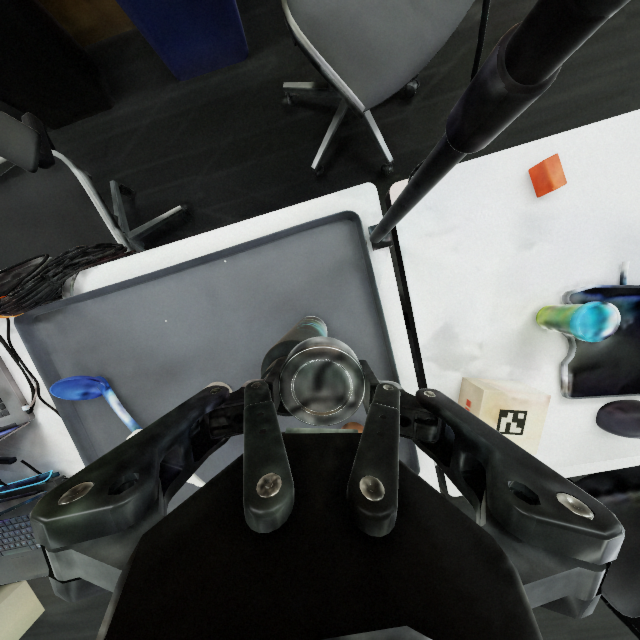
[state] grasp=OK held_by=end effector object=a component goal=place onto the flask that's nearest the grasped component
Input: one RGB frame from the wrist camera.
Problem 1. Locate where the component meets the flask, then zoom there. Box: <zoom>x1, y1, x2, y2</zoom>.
<zoom>210, 260, 420, 470</zoom>
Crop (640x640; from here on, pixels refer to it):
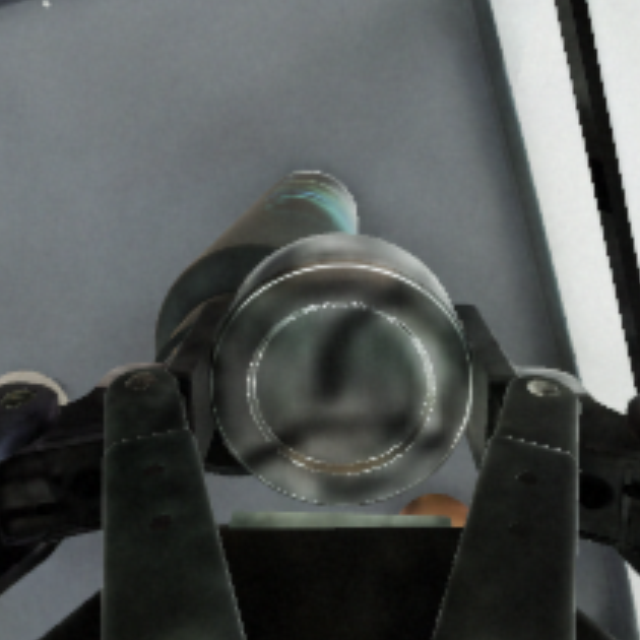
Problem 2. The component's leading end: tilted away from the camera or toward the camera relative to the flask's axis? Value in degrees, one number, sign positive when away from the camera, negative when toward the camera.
-2
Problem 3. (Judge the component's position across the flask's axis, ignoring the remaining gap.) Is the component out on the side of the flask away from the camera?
No
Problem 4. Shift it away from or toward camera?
Away
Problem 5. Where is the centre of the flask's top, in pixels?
(230, 399)
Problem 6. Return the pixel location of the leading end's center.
(341, 343)
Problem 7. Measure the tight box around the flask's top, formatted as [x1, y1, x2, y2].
[146, 316, 316, 478]
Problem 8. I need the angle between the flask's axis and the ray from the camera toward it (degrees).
31°
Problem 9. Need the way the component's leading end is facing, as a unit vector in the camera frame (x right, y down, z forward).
[0.02, -0.18, 0.98]
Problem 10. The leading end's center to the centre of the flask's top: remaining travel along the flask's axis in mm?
17 mm
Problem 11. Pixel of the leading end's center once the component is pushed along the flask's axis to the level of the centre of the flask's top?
(343, 317)
